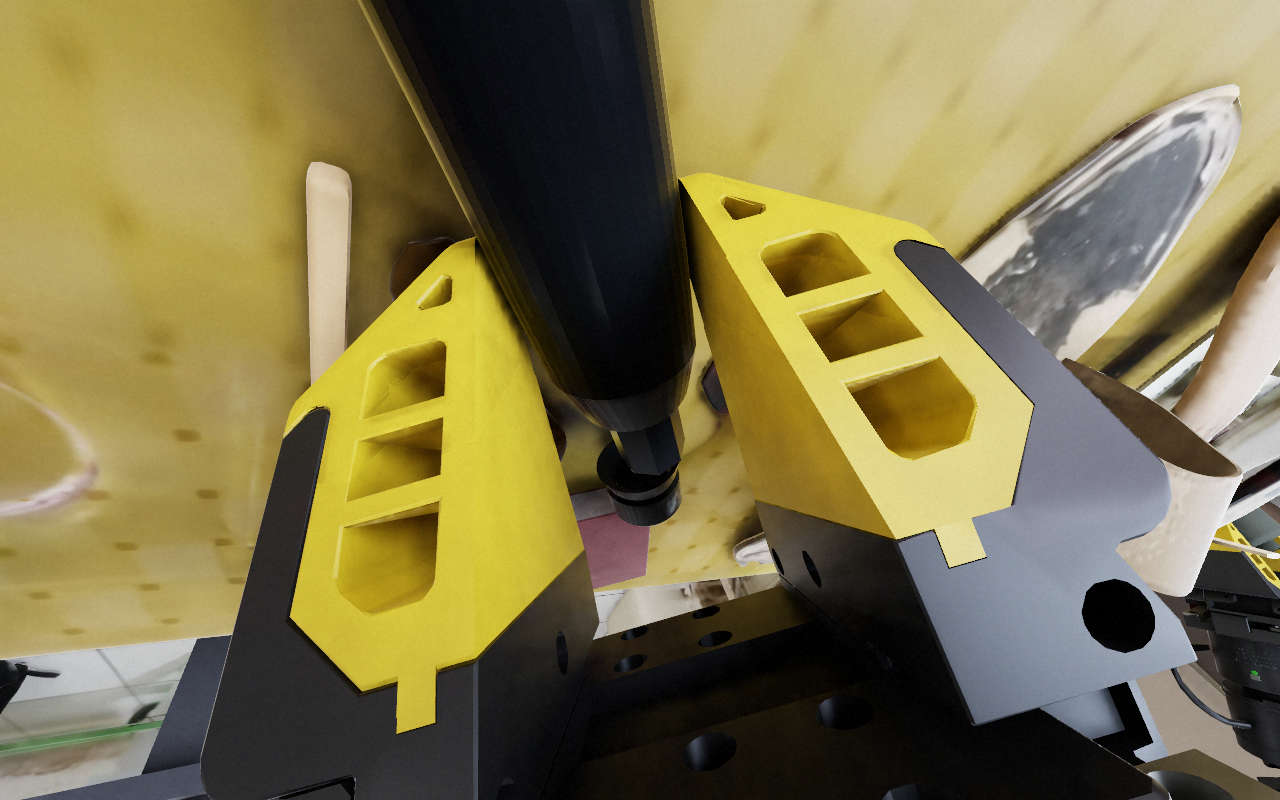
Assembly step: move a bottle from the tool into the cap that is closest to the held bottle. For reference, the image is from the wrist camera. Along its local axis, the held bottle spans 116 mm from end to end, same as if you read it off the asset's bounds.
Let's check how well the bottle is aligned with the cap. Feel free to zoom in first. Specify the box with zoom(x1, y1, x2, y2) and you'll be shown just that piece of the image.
zoom(510, 240, 840, 570)
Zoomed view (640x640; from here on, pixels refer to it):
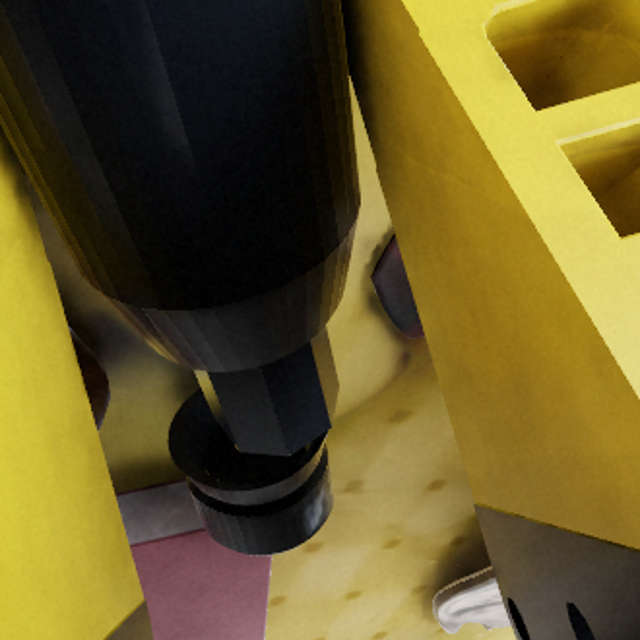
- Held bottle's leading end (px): (277, 403)
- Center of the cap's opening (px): (249, 426)
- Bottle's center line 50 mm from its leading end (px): (192, 121)
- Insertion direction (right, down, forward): [0.13, 0.69, 0.72]
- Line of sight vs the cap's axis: 37 deg
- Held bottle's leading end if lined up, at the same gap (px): (240, 386)
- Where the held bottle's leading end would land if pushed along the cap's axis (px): (284, 443)
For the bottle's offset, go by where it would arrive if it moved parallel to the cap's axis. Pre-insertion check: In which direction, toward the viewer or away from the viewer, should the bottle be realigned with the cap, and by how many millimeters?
Away from the viewer, 4 mm
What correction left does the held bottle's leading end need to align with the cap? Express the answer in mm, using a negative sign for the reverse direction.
5
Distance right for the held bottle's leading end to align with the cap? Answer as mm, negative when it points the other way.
-5
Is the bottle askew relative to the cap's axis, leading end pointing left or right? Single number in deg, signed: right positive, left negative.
4
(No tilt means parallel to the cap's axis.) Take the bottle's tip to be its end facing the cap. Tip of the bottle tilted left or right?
Right
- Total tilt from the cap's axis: 4 deg
